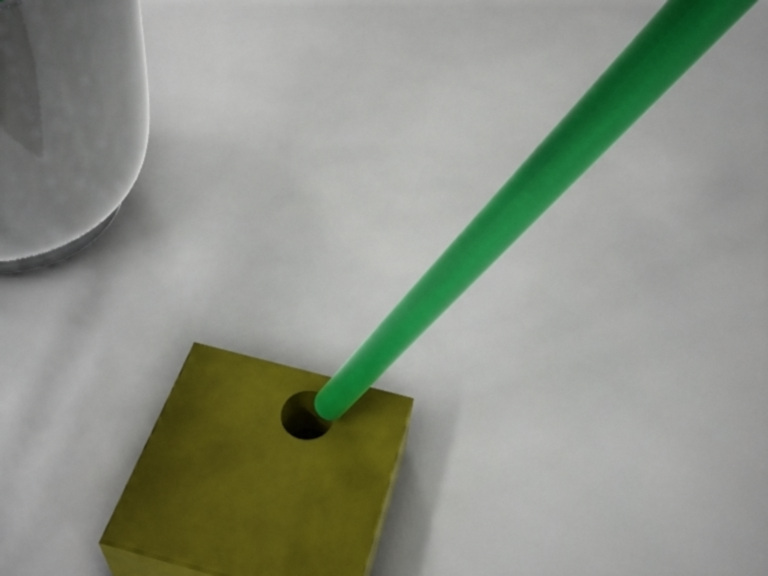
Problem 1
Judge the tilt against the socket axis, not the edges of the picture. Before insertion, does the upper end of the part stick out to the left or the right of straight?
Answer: right

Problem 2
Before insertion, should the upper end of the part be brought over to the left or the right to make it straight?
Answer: left

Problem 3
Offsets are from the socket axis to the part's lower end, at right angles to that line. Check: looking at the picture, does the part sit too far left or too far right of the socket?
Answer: Too far right

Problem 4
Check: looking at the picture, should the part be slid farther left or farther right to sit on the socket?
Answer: Farther left

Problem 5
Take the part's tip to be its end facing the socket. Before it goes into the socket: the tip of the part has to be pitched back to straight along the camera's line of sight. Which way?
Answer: Toward the lens

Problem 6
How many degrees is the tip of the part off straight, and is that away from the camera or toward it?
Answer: 11°, away from the camera

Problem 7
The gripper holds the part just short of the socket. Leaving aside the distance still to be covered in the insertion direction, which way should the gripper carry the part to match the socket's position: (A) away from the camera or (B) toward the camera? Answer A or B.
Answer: B

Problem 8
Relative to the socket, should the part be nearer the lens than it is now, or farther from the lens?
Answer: Nearer
